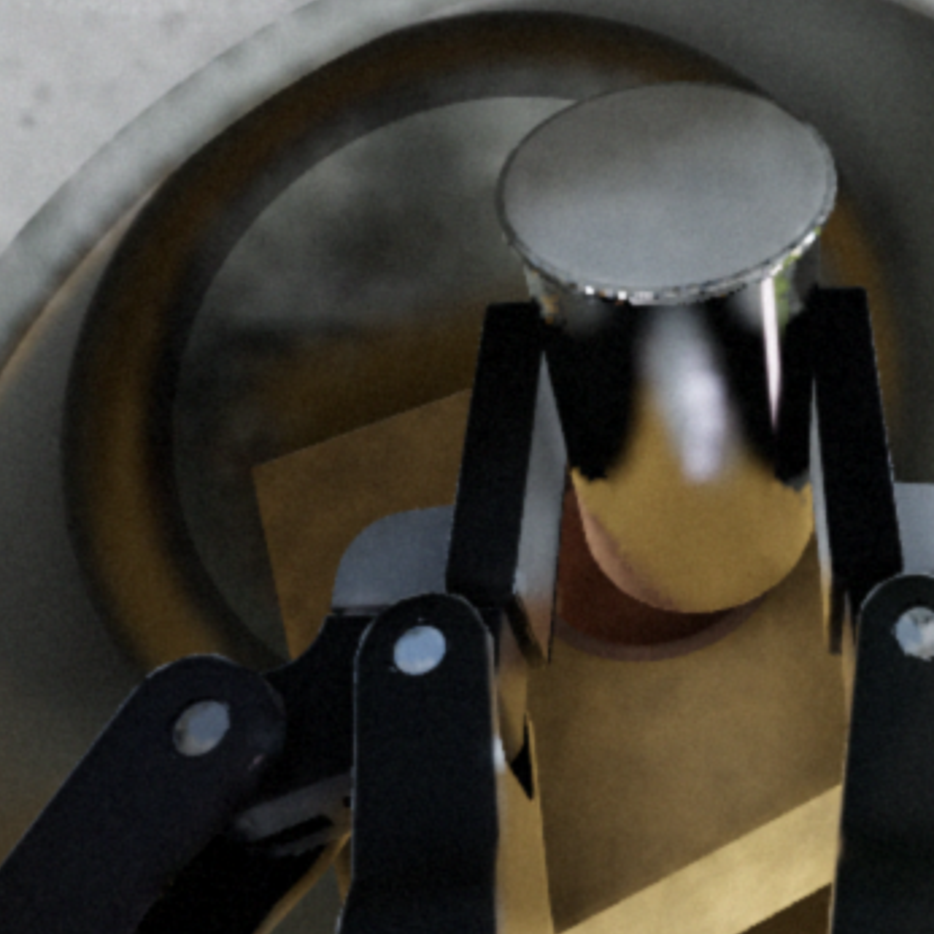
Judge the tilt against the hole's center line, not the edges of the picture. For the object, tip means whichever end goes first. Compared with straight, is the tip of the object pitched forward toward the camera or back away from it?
The tip is pitched back away from the camera.

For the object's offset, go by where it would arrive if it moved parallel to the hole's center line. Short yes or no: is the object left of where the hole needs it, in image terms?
No

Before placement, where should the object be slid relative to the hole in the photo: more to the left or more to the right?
It should be slid more to the left.

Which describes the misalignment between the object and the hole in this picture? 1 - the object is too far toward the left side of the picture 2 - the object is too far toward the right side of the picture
2
